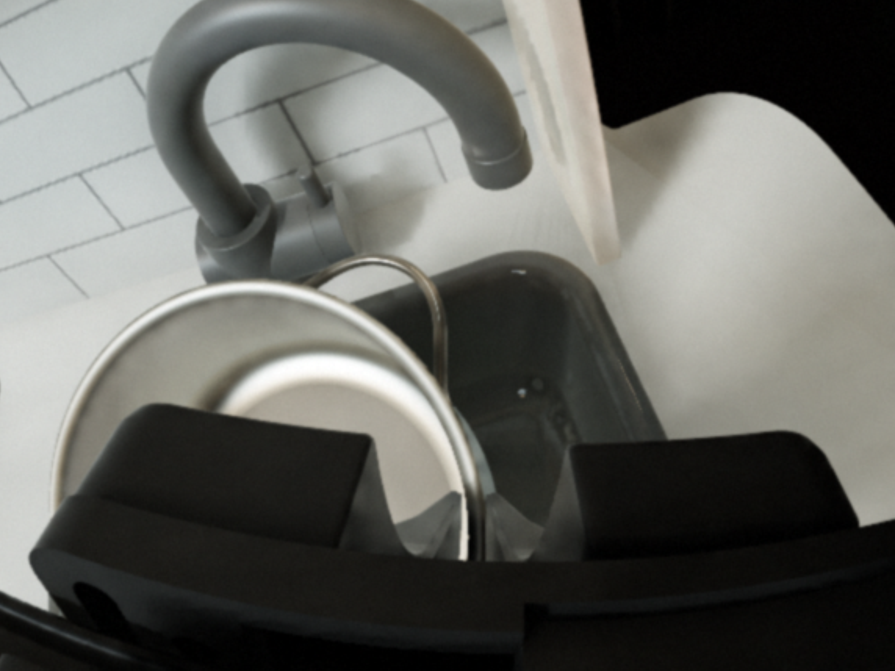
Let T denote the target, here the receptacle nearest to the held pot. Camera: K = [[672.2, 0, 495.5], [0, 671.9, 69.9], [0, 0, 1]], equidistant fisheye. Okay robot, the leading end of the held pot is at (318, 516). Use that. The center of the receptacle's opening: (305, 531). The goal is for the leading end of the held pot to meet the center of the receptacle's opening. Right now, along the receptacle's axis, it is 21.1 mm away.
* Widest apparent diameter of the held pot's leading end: 313 px
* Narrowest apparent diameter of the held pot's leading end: 293 px
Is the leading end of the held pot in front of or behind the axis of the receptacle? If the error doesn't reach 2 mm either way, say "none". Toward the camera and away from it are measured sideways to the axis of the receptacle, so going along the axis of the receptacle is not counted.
In front
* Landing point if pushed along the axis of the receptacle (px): (347, 531)
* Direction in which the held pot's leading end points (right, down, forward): [0.18, 0.58, 0.79]
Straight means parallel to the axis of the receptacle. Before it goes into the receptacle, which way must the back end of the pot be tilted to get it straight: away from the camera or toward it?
The back end must be tilted 8° away from the camera.
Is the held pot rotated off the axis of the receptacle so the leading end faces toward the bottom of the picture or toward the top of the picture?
Up
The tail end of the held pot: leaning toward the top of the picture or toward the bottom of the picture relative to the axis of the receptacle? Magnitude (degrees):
13 deg down
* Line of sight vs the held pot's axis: 25 deg
